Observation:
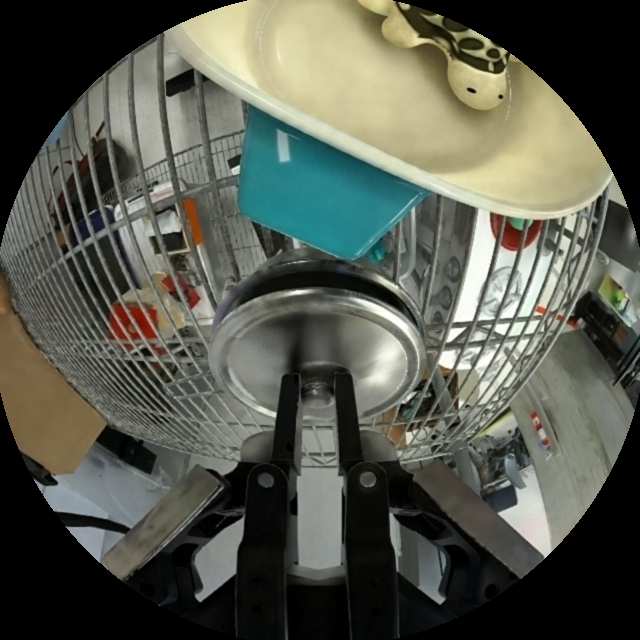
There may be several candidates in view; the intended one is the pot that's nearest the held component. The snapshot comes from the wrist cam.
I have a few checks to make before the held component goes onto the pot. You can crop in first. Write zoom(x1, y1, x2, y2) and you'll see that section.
zoom(170, 140, 540, 510)
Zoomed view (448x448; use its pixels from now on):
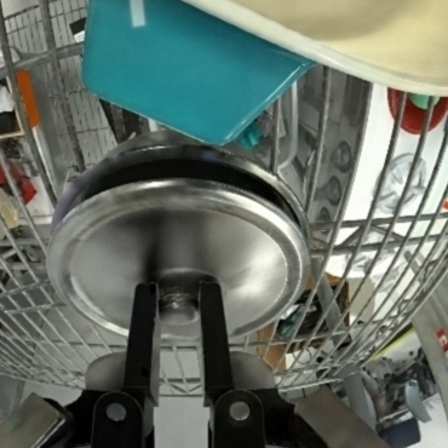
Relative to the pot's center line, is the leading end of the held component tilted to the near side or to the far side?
Near side
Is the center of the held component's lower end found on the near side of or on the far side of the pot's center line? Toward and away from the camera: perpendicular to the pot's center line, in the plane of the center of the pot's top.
Far side
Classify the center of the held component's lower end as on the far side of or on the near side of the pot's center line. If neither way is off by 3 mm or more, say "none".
Far side
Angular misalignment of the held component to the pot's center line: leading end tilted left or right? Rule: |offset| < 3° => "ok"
ok
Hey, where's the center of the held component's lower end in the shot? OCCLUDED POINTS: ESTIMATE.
(178, 291)
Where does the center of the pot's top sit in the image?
(180, 271)
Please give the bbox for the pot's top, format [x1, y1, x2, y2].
[49, 146, 311, 332]
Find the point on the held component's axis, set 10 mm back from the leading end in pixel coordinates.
(178, 314)
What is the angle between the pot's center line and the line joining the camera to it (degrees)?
50
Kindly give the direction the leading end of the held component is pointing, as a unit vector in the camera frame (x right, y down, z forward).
[0.00, -0.65, 0.76]
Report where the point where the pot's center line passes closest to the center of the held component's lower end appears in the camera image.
(179, 282)
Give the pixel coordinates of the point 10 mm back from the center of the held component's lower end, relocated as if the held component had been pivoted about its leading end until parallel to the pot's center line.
(177, 314)
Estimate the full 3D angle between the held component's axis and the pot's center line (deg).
2
